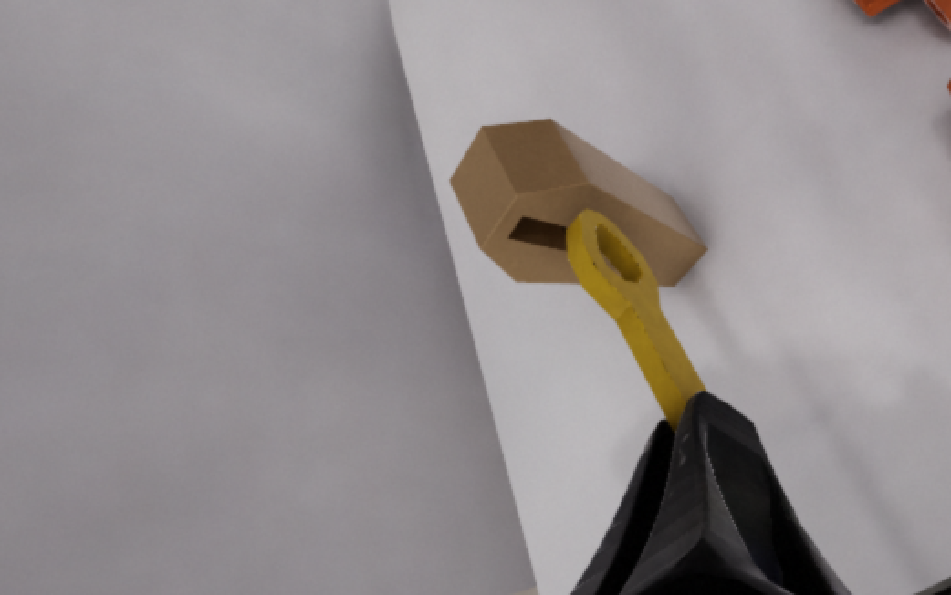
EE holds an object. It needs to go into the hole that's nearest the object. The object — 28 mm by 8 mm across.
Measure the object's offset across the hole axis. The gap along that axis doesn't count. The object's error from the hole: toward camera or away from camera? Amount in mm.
Toward camera, 11 mm.
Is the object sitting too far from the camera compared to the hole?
No
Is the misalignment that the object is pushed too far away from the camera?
No
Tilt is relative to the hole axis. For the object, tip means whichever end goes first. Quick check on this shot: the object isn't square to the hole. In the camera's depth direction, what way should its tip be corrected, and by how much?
Away from the camera, 3°
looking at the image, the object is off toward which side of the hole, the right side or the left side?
the right side
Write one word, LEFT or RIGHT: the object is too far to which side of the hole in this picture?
RIGHT
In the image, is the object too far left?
No
